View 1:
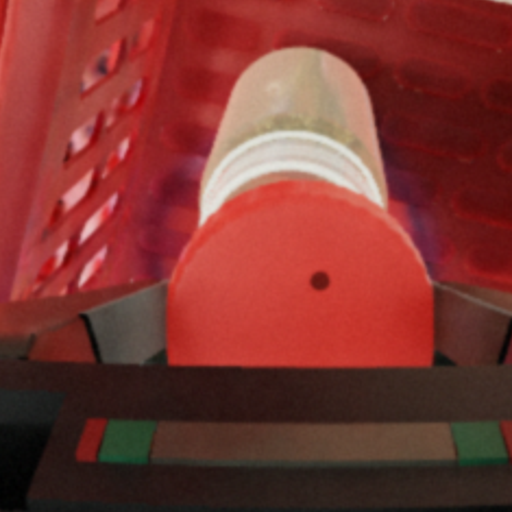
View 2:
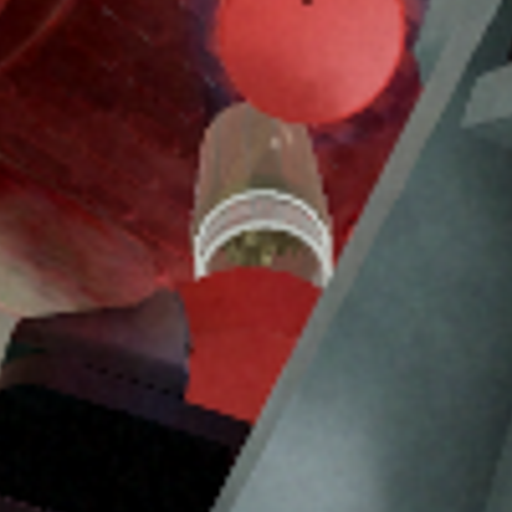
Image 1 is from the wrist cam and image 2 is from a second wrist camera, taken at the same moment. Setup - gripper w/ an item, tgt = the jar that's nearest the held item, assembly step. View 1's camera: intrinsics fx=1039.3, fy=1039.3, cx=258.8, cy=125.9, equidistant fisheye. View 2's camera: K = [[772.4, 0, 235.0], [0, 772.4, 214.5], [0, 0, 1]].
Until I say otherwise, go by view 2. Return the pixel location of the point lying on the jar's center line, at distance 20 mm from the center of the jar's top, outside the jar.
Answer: (266, 326)
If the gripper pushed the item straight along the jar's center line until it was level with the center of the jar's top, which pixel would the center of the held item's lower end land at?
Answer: (254, 280)
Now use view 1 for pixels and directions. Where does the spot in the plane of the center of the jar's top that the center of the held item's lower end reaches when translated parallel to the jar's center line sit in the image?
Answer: (303, 247)
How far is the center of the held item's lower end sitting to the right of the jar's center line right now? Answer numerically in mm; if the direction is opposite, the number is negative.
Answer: +3
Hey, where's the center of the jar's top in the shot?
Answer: (289, 248)
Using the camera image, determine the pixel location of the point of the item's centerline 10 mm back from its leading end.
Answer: (300, 322)
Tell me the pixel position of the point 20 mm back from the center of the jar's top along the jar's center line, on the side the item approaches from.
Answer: (286, 292)
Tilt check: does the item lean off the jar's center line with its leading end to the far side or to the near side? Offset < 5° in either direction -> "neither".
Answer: far side
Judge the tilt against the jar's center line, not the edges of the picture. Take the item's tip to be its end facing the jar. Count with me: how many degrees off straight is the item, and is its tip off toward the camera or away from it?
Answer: 13 degrees, away from the camera.
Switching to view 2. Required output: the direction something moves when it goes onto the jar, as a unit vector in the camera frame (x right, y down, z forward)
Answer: [0.00, -0.42, 0.91]
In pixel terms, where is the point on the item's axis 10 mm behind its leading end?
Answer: (252, 374)
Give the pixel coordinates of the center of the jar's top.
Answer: (264, 283)
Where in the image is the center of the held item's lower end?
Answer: (256, 340)
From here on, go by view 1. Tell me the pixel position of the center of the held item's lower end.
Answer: (300, 308)
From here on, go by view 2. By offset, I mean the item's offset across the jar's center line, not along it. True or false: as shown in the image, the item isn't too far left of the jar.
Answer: False
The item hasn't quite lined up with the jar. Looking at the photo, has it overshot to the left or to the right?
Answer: It has overshot to the left.
